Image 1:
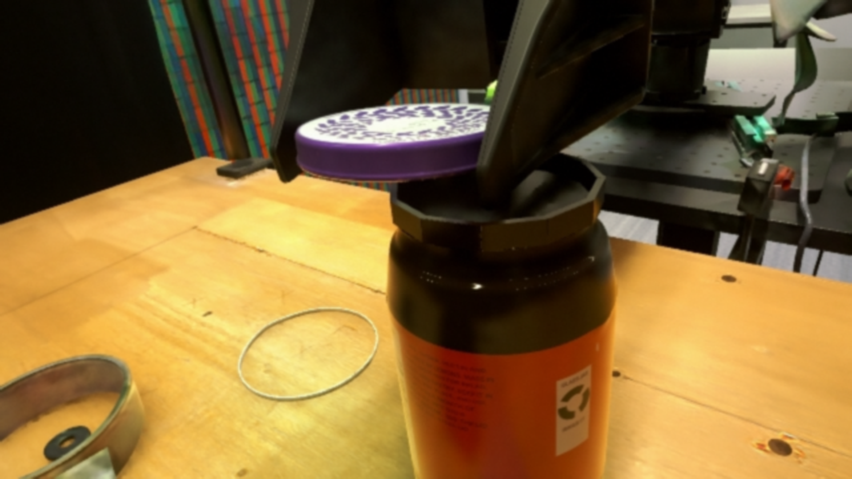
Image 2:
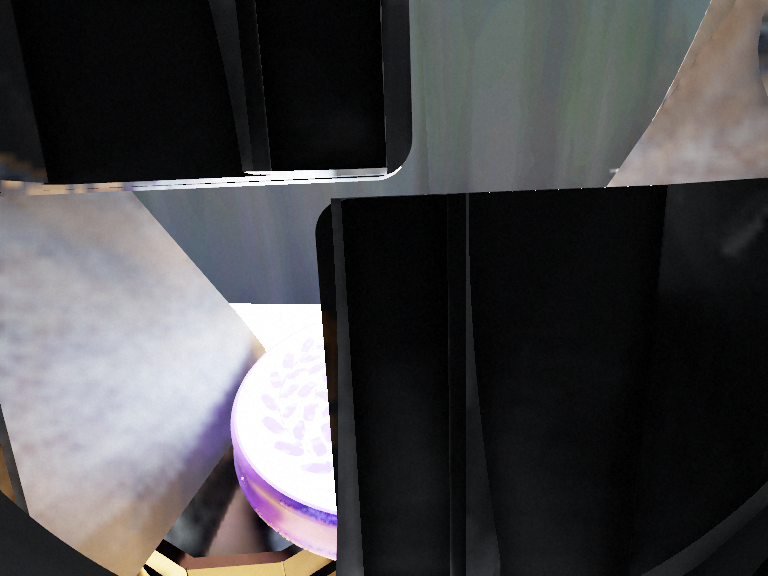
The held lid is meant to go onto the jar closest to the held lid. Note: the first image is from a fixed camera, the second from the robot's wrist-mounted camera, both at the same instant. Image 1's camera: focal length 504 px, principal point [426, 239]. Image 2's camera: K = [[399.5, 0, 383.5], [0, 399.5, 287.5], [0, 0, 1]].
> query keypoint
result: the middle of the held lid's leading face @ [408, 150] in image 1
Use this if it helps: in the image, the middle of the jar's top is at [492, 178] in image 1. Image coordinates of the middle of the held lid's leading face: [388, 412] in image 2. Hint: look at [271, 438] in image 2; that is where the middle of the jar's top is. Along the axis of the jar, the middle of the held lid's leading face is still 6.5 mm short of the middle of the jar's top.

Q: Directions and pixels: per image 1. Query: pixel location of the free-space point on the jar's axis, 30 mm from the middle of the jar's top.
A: [488, 69]
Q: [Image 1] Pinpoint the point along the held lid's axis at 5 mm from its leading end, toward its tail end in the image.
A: [407, 134]
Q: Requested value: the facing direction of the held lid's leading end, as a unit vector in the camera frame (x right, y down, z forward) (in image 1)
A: [0.06, 0.92, 0.39]
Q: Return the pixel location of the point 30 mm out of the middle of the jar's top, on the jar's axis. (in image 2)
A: [251, 323]
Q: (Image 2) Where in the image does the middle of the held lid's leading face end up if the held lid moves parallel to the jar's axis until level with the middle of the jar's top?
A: [389, 435]
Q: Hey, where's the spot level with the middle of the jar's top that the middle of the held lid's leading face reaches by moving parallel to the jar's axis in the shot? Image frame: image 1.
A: [410, 170]
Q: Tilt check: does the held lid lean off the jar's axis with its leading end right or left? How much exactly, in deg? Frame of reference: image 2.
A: right, 0.8°
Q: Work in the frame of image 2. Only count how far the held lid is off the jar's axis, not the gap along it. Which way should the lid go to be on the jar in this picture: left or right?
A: left
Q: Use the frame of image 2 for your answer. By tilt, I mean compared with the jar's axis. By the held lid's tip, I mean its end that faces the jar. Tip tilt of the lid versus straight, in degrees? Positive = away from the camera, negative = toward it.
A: +4.3°
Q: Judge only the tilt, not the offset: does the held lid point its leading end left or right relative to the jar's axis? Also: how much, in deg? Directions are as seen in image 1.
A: left, 2.1°
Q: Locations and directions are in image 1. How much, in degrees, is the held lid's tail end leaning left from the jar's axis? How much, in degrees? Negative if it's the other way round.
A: -2.1
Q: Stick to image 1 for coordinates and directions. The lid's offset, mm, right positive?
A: -24.1 mm
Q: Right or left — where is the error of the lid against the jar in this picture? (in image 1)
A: Left
